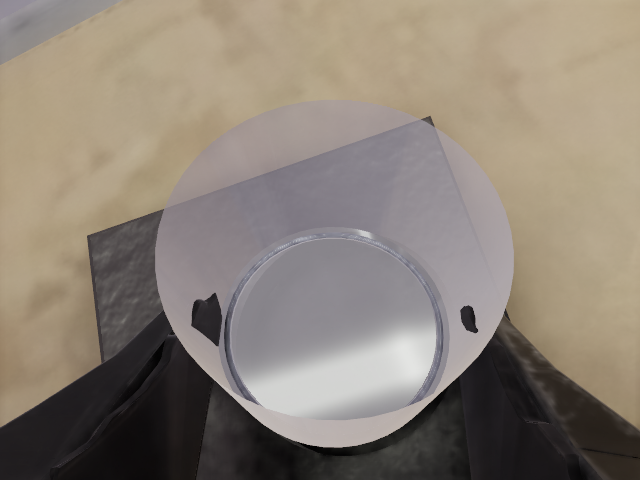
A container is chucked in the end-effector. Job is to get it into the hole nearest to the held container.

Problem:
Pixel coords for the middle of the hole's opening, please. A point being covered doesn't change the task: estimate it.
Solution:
[343, 337]
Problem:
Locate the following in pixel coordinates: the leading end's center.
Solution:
[333, 330]
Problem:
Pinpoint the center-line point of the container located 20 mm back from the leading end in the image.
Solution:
[333, 297]
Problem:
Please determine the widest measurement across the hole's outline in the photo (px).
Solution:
228
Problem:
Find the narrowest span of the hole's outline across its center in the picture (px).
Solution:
218
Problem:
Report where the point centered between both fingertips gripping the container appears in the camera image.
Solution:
[333, 283]
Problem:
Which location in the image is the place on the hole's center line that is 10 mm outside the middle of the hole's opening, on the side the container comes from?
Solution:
[334, 327]
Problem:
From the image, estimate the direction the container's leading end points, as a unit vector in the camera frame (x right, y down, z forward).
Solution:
[0.02, 0.46, 0.89]
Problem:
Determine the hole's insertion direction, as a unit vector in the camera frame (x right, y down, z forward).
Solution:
[0.23, 0.35, 0.91]
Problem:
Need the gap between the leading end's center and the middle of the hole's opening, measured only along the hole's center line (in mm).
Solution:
10
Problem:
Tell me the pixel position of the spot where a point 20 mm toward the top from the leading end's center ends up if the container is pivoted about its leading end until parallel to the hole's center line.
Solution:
[313, 308]
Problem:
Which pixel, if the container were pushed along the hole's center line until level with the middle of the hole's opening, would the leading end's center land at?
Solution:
[341, 339]
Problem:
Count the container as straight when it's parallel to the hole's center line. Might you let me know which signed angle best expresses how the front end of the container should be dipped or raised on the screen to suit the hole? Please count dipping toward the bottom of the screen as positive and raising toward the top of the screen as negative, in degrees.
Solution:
-6°
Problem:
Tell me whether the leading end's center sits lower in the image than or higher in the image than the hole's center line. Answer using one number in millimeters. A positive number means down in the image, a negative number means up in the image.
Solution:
1
